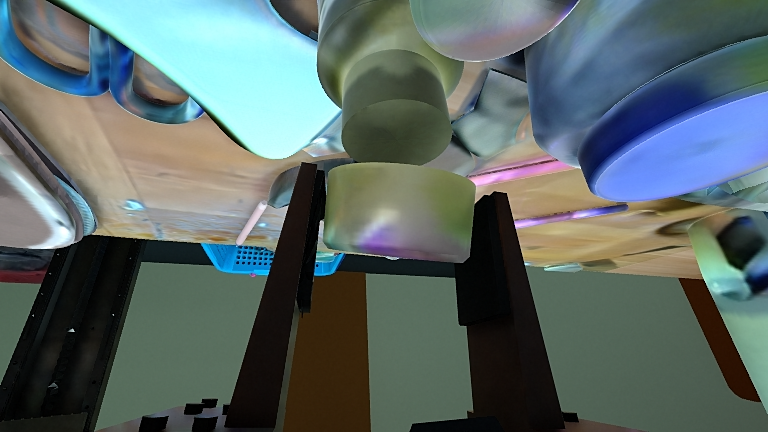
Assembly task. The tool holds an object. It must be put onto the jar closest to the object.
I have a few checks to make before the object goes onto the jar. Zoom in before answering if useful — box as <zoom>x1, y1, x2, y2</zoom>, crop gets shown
<zoom>300, 10, 580, 290</zoom>
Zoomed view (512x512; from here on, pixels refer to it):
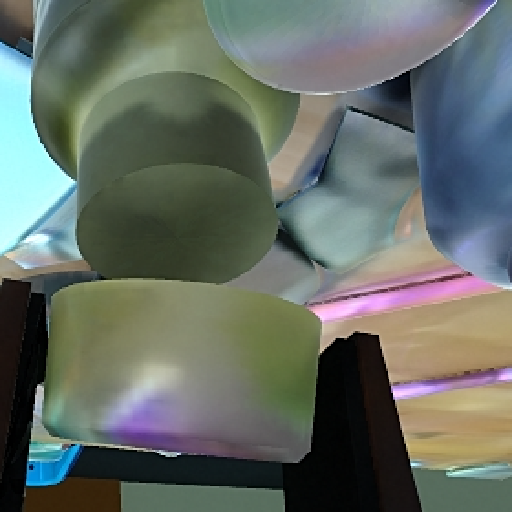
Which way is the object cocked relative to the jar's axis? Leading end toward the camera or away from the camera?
Toward
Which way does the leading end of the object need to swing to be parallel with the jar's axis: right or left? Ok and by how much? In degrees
Left, 11°
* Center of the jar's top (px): (178, 238)
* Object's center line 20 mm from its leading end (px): (173, 431)
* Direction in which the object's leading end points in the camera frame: [0.10, -0.99, 0.10]
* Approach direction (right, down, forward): [-0.06, -0.91, 0.42]
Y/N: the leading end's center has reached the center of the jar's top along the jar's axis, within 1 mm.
No
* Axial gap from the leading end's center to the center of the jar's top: 18 mm
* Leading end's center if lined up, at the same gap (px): (185, 318)
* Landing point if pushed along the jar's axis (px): (177, 238)
